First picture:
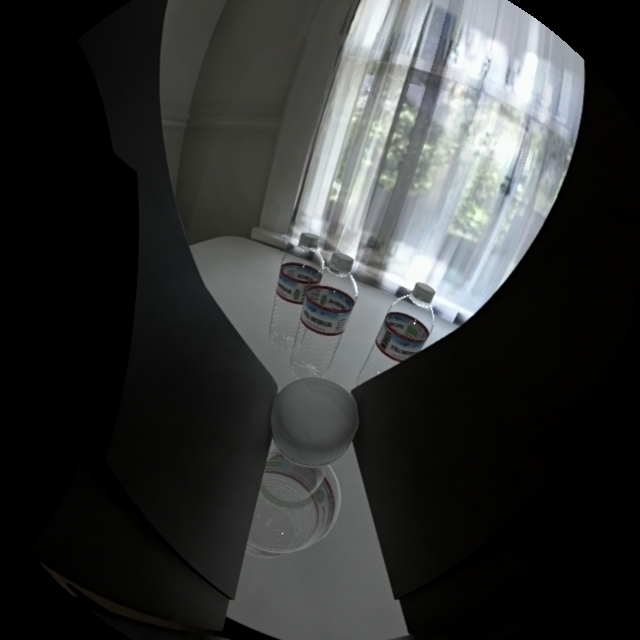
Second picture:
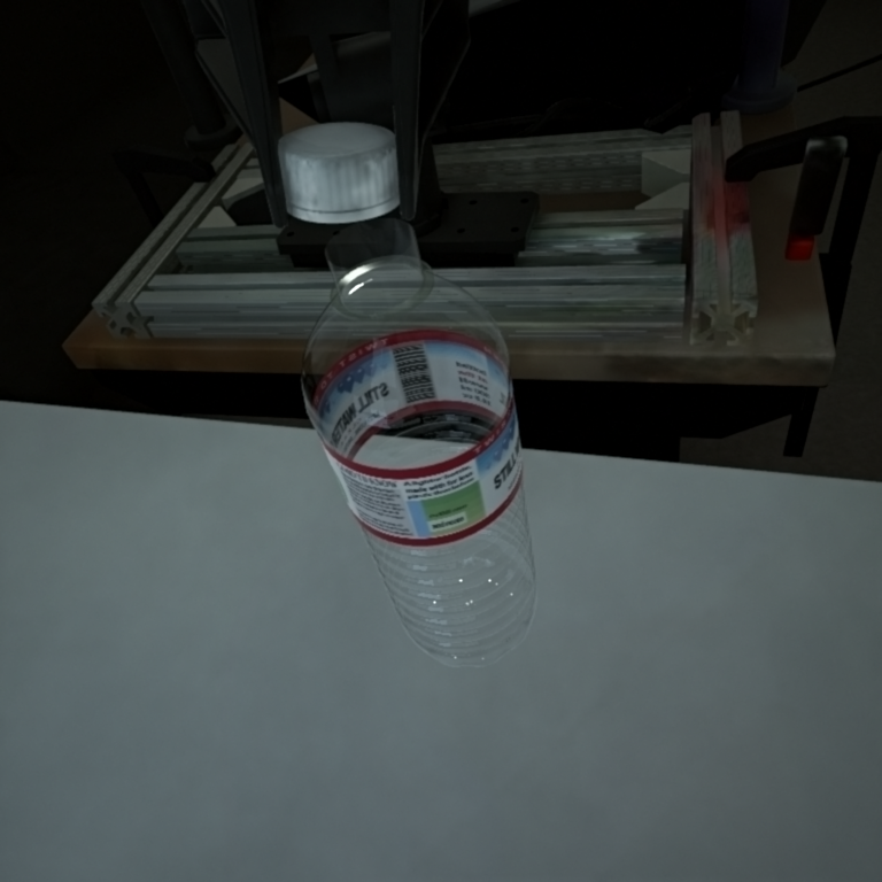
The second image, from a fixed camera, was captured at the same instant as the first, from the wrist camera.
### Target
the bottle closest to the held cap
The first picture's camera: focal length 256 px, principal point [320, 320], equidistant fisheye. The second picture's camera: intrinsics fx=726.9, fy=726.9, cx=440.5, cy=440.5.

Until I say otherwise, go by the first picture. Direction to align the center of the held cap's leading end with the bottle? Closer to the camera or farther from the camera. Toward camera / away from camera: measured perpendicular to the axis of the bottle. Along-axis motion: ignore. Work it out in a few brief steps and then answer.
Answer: The first picture: leading end at [312, 430], bottle at [290, 476]
The second picture: leading end at [343, 199], bottle at [381, 284]
Let g be the gap along the axis, d the offset away from the first picture's camera, and s the offset to the right in the first picture
s ≈ 0.2 mm
In the first picture it looks 18.4 mm out along the axis: 0.38 g + 0.92 d = 18.4
In the second picture it looks 21.6 mm out along the axis: 0.84 g - 0.49 d + 0.23 s = 21.6
Solving: g = 30.1 mm, d = 7.6 mm
Final answer: closer
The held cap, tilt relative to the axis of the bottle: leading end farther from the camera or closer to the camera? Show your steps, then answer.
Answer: If it were straight, the held cap would be seen about 34° from end-on
It's seen about 26° from end-on
Its back end leans 34 - 26 = 8° closer to the camera, so its leading end points farther from the camera
Final answer: farther
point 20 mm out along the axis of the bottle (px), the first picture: [298, 457]
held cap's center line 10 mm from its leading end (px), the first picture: [314, 417]
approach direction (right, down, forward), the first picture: [-0.25, 0.81, 0.53]
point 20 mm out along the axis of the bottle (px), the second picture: [363, 219]
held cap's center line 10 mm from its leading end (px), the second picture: [338, 157]
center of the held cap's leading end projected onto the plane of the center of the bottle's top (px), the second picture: [373, 300]
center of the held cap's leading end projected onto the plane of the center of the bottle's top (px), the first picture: [296, 462]
